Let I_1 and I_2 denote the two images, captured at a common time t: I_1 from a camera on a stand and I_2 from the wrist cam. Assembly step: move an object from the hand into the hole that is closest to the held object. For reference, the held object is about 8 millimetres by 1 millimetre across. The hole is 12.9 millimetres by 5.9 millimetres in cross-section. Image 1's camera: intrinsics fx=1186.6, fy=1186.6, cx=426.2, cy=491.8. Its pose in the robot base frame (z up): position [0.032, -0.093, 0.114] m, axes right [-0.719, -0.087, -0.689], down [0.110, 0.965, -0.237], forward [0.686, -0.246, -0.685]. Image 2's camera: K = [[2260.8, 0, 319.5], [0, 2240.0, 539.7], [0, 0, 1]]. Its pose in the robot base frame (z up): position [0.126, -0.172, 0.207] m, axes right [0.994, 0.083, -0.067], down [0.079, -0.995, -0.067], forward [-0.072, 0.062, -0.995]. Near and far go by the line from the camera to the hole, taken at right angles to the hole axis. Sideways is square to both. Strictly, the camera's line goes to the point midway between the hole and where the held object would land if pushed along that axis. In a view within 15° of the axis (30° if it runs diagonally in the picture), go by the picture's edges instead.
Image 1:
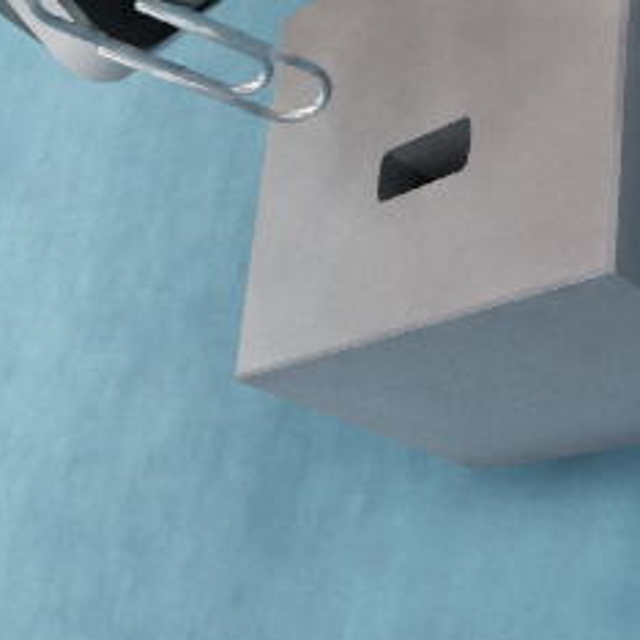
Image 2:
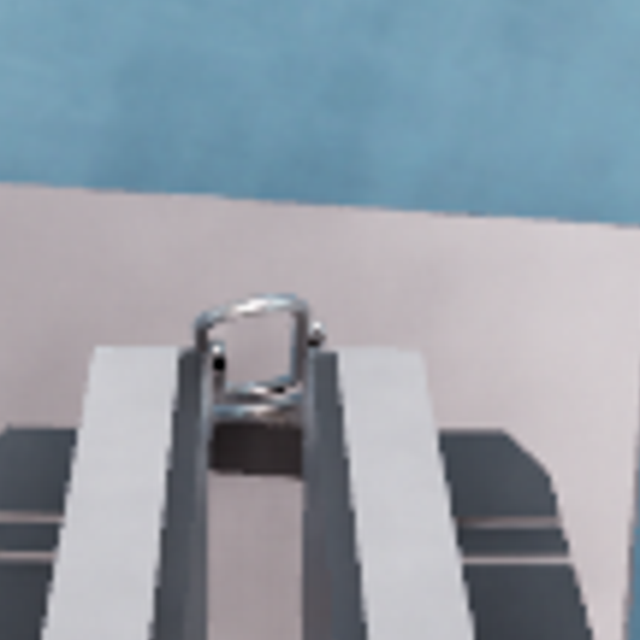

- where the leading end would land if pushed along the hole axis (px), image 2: (273, 433)

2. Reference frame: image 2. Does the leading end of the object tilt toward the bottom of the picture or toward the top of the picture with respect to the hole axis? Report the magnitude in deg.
down, 5°

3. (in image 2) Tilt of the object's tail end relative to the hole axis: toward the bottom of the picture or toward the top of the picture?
up
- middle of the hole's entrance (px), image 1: (422, 160)
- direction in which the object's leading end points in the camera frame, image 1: [0.75, 0.13, 0.64]

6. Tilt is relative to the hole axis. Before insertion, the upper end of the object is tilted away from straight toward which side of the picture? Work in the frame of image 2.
Right

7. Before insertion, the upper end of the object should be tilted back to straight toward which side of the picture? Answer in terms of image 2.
Left
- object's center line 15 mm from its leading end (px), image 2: (257, 360)
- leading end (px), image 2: (257, 412)

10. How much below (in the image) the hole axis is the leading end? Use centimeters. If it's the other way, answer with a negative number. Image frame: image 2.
-0.03

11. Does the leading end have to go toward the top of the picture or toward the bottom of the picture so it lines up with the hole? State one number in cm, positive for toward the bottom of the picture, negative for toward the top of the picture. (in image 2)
+0.03

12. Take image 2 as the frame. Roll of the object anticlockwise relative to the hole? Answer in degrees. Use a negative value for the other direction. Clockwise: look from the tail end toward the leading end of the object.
+15
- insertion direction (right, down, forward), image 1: [0.69, 0.24, 0.68]
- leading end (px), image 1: (324, 106)
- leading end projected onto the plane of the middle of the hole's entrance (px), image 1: (419, 164)
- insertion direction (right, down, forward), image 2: [0.07, 0.07, 1.00]

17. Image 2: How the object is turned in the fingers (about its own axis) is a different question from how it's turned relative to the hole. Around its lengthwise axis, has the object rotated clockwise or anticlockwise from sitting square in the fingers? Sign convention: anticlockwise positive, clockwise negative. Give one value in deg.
+11
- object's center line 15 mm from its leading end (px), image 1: (180, 46)
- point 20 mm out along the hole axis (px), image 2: (239, 402)
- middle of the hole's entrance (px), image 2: (267, 437)
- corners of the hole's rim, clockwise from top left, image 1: (381, 153), (473, 113), (468, 167), (375, 205)

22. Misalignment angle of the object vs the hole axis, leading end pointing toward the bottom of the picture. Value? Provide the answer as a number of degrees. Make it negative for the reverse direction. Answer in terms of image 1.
-8

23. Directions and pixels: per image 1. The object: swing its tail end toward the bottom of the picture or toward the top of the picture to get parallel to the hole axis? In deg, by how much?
up, 8°
